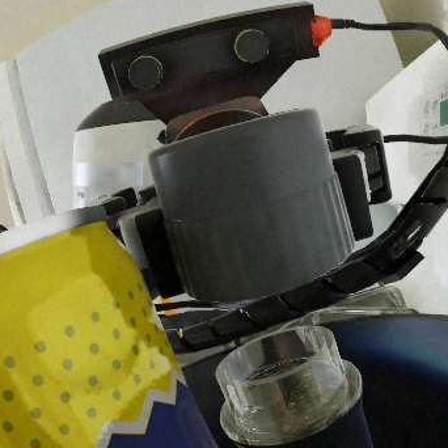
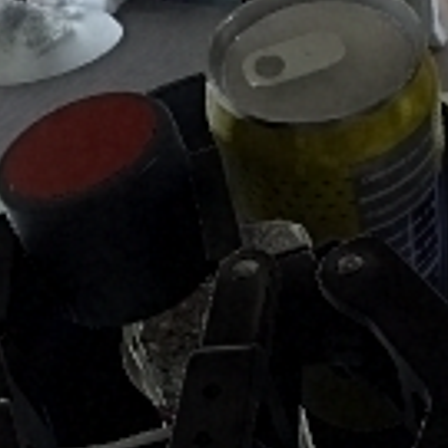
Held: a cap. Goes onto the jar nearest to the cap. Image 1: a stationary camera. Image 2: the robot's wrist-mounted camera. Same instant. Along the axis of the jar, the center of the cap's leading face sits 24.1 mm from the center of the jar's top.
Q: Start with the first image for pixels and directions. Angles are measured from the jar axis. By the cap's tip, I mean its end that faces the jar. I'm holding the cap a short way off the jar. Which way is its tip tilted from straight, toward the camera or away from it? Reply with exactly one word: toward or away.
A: away
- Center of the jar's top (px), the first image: x=273, y=352
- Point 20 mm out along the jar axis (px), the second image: x=163, y=262
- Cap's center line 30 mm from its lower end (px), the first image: x=234, y=141
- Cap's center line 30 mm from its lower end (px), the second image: x=85, y=157
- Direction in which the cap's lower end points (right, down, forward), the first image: [0.23, 0.88, 0.40]
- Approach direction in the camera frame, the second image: [0.30, 0.60, 0.74]
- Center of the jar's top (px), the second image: x=184, y=309
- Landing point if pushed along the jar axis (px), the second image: x=160, y=314
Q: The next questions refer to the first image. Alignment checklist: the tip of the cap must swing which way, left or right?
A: right
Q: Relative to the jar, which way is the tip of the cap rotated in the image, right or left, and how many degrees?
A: Left, 2 degrees
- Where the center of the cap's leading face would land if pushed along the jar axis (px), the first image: x=295, y=345
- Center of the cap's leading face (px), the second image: x=132, y=257
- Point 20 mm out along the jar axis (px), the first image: x=248, y=282
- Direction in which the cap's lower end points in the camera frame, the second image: [0.35, 0.71, 0.61]
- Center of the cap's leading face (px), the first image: x=267, y=259
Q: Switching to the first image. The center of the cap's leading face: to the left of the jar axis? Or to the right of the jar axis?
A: Right
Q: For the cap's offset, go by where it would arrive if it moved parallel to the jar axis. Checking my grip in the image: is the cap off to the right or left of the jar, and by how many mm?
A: Right, 6.2 mm
